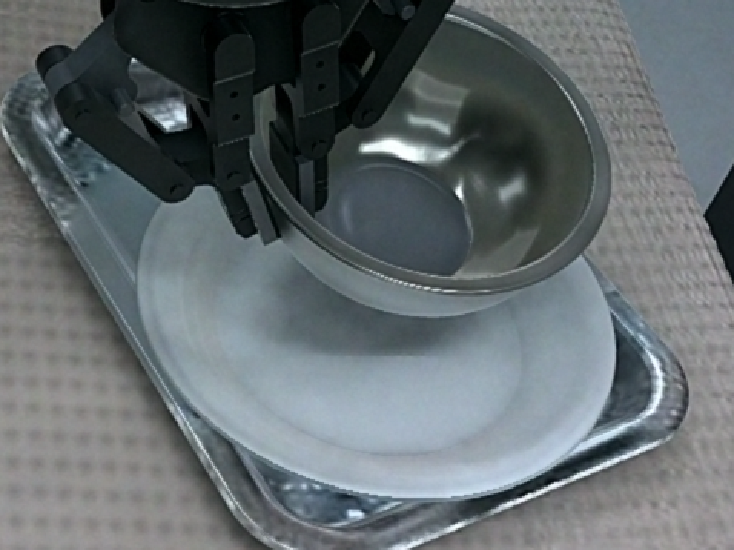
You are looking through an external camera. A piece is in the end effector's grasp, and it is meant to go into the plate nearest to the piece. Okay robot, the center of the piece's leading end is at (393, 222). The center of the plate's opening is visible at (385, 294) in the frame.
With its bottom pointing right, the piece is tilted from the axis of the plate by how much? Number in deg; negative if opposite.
-3

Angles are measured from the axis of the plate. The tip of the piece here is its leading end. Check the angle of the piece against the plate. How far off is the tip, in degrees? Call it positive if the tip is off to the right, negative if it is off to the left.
-3°

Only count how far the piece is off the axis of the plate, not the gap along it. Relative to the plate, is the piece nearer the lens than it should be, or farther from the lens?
Farther

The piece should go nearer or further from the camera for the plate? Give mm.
Nearer, 32.8 mm.

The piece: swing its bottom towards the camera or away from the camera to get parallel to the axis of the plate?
towards

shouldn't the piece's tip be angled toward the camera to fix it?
yes

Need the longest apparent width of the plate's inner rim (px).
466 px

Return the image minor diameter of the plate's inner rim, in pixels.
333 px

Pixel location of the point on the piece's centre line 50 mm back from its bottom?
(428, 138)

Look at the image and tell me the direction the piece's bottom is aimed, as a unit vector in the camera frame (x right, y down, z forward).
[-0.22, 0.49, 0.84]

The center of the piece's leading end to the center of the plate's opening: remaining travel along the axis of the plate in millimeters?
6.1 mm

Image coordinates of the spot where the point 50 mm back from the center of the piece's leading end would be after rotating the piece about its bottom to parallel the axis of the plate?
(426, 123)

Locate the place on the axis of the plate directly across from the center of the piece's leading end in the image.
(389, 283)

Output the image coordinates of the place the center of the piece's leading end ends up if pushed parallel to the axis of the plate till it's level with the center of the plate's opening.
(389, 233)
